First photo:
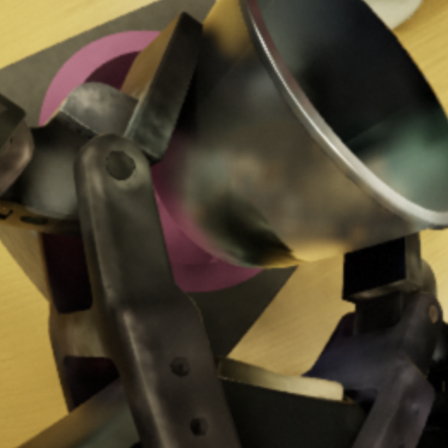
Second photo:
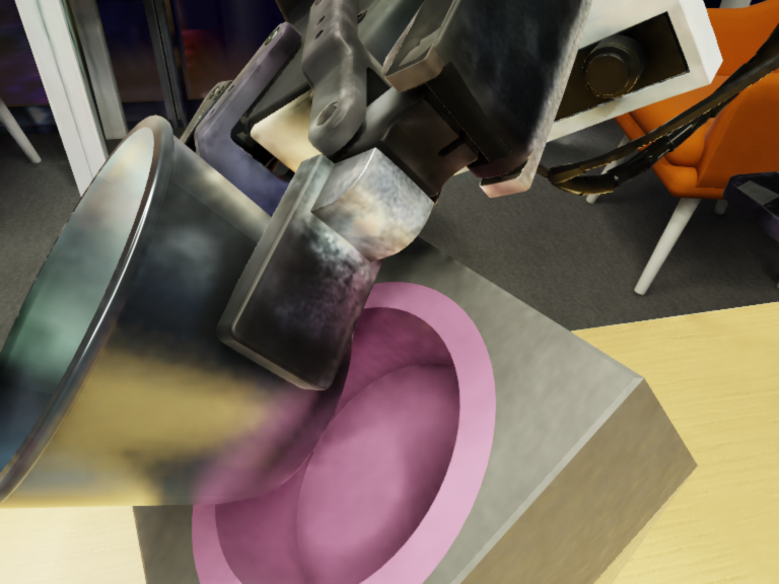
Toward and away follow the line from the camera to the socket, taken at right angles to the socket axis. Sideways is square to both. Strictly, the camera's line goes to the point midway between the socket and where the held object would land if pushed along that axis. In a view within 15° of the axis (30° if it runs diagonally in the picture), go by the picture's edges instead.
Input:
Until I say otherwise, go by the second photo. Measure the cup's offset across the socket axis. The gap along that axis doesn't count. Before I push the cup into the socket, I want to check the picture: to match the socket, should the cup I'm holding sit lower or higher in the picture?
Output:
lower
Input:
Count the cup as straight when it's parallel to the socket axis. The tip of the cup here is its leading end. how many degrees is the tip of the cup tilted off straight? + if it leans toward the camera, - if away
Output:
+6°
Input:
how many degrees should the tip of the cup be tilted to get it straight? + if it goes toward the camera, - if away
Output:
-6°
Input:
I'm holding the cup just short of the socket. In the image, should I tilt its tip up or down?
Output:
Down
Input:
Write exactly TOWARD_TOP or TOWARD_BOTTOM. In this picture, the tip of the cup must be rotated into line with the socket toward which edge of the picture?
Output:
TOWARD_BOTTOM
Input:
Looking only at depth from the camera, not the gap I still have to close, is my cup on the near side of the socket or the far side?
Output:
It's on the far side.
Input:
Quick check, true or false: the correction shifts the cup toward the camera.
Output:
True
